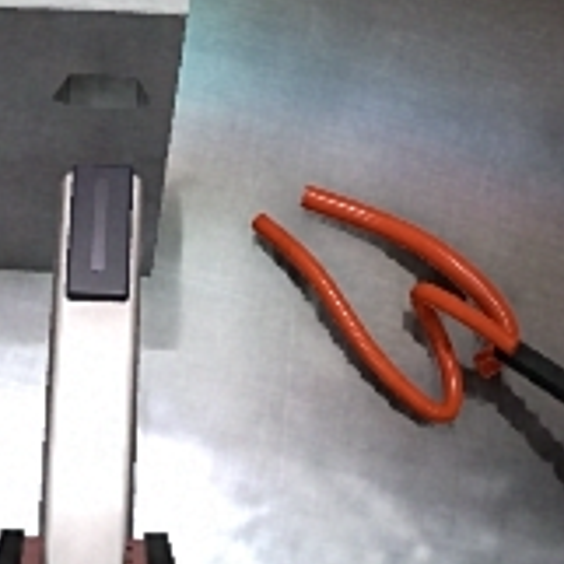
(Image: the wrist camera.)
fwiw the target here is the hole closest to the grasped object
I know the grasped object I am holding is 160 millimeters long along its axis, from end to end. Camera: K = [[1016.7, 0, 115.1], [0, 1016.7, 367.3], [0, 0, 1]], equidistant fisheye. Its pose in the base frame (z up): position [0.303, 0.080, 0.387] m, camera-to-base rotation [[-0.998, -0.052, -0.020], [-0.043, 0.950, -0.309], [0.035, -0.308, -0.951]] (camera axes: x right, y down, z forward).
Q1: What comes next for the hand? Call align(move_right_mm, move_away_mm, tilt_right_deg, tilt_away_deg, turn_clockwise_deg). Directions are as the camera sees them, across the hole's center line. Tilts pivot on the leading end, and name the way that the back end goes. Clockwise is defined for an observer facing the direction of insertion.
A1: align(-0.9, -10.1, 0, 0, 0)
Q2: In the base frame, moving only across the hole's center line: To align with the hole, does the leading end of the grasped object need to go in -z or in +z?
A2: +z
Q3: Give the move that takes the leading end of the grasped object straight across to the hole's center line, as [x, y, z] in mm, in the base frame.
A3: [0.9, 0.0, 10.1]
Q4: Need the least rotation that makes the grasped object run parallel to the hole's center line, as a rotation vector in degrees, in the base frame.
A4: [0, 0, 0]
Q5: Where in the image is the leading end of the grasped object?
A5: (101,173)
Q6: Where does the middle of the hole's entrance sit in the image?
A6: (101,91)
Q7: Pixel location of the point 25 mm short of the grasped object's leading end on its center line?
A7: (95,289)
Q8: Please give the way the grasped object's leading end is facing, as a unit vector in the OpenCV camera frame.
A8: [0.04, -0.95, 0.31]
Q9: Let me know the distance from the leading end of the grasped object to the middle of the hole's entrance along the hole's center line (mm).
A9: 13
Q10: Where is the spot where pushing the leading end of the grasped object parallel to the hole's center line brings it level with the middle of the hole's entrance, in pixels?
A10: (104,118)
